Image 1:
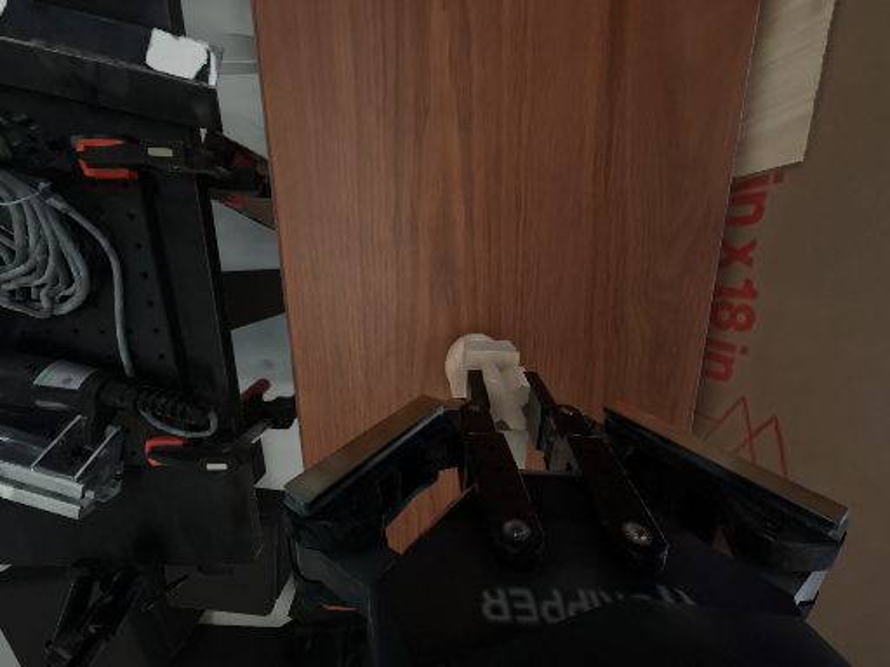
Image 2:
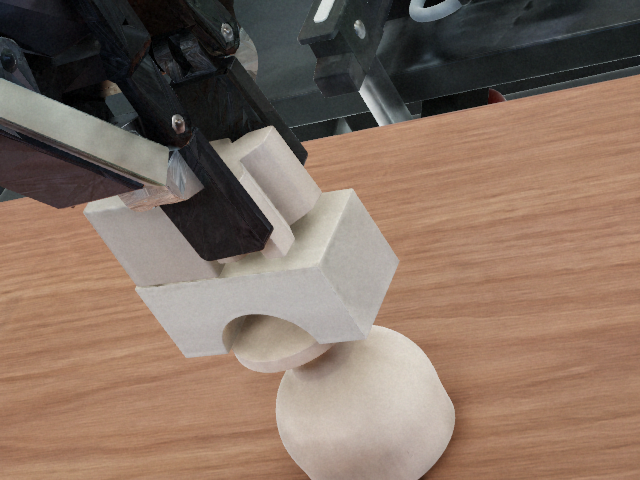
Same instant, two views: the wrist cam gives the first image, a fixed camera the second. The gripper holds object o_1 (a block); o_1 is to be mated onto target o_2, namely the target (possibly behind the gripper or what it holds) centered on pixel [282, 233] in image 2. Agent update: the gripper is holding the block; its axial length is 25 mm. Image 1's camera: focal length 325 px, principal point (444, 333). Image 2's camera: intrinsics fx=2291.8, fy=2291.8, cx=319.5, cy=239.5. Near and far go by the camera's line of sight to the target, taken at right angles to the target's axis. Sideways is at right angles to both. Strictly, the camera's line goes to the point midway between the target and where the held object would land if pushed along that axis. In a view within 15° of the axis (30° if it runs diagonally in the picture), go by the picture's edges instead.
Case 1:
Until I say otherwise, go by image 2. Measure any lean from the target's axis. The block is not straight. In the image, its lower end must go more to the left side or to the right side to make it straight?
left

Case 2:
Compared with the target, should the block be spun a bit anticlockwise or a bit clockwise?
anticlockwise

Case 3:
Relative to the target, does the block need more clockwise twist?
No.

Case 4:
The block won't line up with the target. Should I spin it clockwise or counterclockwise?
Spin it 6° counterclockwise.

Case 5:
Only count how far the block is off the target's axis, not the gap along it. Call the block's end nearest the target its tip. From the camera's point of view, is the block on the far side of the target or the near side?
The near side

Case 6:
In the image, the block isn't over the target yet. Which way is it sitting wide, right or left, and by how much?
Left, 2 mm

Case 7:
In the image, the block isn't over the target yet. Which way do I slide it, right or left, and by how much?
Right, 2 mm

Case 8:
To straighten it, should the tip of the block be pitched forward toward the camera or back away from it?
The tip should be pitched back away from the camera.

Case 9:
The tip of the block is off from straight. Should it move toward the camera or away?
away
